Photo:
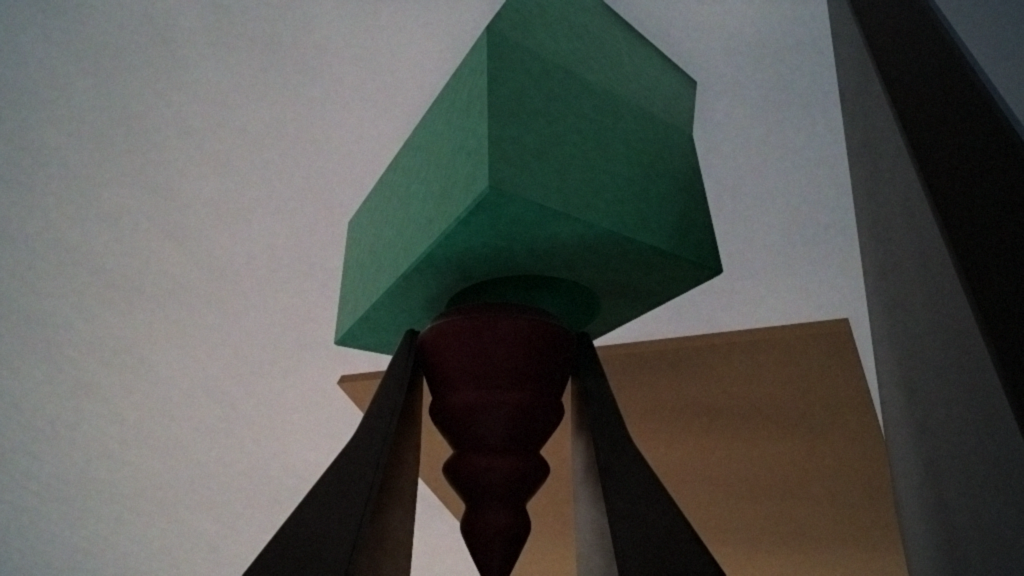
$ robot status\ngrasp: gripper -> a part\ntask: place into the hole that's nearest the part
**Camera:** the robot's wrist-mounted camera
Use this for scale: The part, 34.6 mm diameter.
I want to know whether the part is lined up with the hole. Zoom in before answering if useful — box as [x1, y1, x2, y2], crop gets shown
[220, 16, 780, 576]
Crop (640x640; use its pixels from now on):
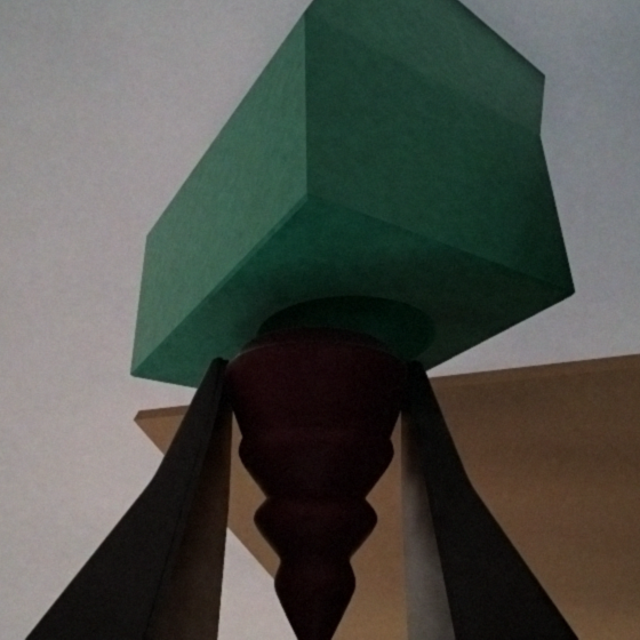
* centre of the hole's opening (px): (346, 339)
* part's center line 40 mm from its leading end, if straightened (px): (321, 573)
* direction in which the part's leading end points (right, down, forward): [0.00, -0.91, 0.40]
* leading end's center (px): (317, 350)
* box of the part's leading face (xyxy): [240, 320, 394, 374]
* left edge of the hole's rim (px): (256, 341)
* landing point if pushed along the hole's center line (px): (317, 331)
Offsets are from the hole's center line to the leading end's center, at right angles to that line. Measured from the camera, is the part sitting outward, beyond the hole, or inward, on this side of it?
Inward
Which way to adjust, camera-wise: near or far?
Far.
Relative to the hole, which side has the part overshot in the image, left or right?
Left
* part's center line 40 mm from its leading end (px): (315, 575)
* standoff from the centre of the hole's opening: 4.0 mm
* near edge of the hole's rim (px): (347, 295)
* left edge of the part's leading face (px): (240, 350)
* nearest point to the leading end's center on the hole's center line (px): (347, 357)
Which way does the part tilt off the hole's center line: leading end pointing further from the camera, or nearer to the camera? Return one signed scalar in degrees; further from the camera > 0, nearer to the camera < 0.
-4
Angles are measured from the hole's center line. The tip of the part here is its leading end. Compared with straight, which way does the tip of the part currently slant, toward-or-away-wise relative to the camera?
Toward the camera
